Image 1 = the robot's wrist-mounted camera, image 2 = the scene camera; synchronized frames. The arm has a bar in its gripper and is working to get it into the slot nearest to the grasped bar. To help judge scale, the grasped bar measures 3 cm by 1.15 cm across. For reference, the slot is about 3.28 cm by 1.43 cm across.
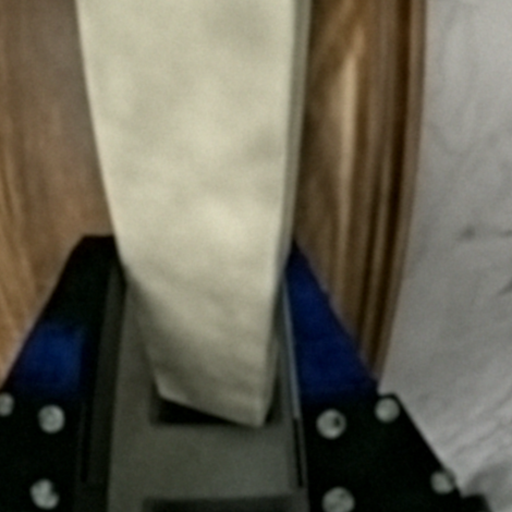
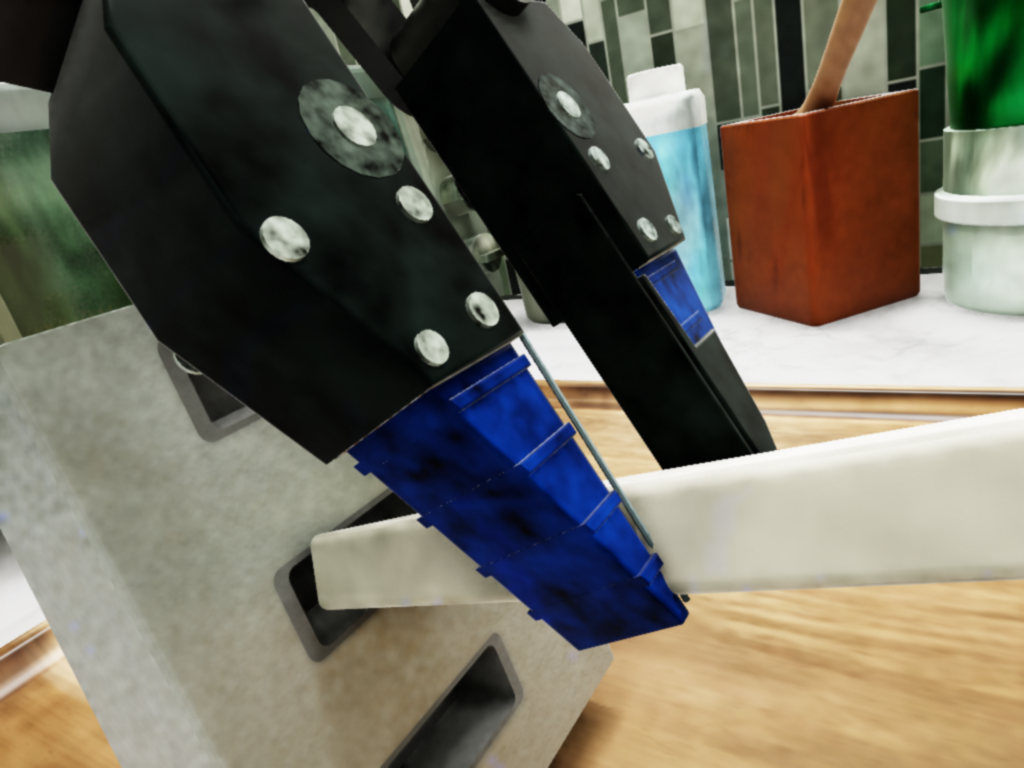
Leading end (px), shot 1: [215, 397]
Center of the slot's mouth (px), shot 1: [215, 402]
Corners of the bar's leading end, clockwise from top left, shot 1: [175, 365], [272, 395], [260, 429], [159, 396]
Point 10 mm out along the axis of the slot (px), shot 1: [213, 385]
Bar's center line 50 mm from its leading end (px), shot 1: [204, 286]
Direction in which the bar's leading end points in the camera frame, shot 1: [-0.02, 0.85, 0.52]
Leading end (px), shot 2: [386, 554]
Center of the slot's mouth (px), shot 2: [375, 553]
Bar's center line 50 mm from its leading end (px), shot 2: [637, 524]
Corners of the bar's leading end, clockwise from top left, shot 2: [305, 537], [444, 507], [454, 569], [315, 612]
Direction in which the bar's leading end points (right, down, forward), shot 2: [-0.74, 0.23, 0.63]
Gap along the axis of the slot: 0.003 m
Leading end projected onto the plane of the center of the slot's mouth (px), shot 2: [375, 554]
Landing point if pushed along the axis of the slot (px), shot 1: [216, 402]

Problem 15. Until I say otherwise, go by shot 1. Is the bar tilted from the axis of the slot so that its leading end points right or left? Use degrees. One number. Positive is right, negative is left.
-0.2

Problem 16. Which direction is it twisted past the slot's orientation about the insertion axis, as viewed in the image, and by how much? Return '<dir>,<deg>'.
clockwise,21.6

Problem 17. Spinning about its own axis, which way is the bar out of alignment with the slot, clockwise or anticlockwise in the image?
It's out clockwise.

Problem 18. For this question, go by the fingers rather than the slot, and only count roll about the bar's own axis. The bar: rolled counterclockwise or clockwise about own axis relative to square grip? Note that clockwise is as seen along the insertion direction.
Clockwise

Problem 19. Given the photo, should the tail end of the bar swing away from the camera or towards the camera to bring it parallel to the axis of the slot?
Away

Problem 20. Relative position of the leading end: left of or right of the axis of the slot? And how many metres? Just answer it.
0.000 m

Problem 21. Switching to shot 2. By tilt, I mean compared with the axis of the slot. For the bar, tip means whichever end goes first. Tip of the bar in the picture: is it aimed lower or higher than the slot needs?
lower
